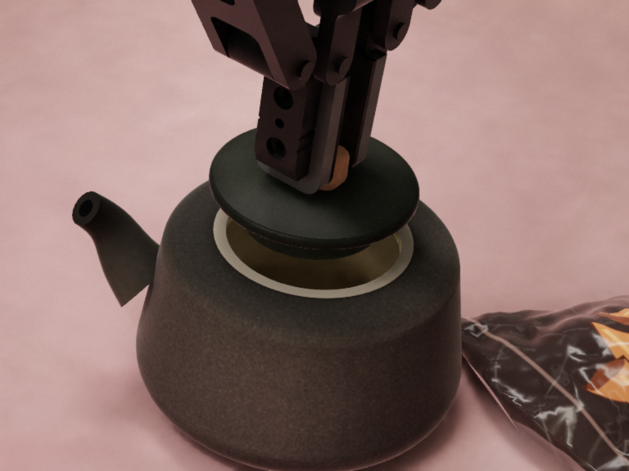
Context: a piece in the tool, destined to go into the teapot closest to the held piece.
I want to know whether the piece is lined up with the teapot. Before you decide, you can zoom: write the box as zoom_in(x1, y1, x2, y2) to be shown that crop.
zoom_in(130, 0, 480, 350)
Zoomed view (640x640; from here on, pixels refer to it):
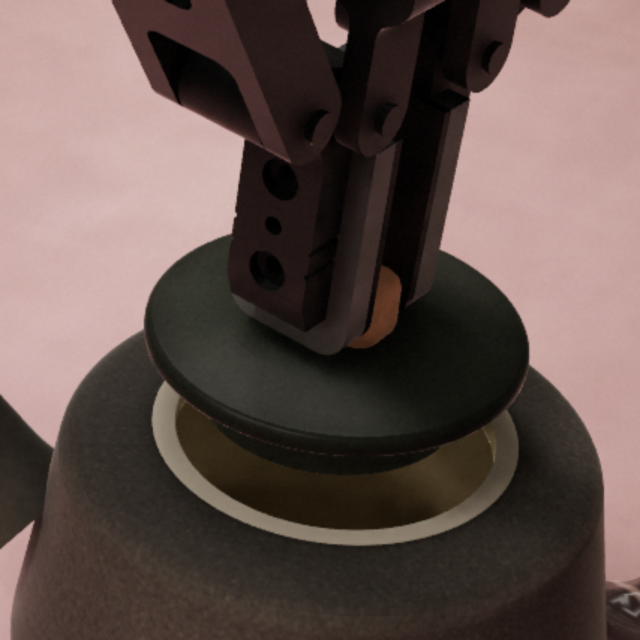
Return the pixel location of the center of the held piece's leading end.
(329, 395)
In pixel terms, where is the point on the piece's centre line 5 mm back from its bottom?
(333, 369)
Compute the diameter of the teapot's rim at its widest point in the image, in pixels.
321
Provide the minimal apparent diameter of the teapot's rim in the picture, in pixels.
189
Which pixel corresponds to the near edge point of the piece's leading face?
(319, 475)
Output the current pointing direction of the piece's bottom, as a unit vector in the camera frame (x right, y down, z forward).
[-0.10, 0.80, 0.59]
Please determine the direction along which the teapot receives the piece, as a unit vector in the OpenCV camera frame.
[-0.10, 0.80, 0.59]
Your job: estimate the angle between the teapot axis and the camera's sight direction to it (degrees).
54
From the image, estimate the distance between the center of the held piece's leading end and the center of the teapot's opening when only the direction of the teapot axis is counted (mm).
3.6
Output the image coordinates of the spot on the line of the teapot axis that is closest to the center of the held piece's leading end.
(338, 410)
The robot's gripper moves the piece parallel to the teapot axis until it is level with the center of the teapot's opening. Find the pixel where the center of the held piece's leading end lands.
(327, 413)
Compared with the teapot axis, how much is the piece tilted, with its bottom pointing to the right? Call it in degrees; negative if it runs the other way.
0
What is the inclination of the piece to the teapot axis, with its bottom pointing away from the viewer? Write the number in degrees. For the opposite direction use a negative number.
0
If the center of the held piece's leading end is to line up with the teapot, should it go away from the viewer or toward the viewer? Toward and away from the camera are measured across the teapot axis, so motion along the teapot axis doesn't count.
toward
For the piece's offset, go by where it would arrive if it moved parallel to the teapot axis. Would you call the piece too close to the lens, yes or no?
No
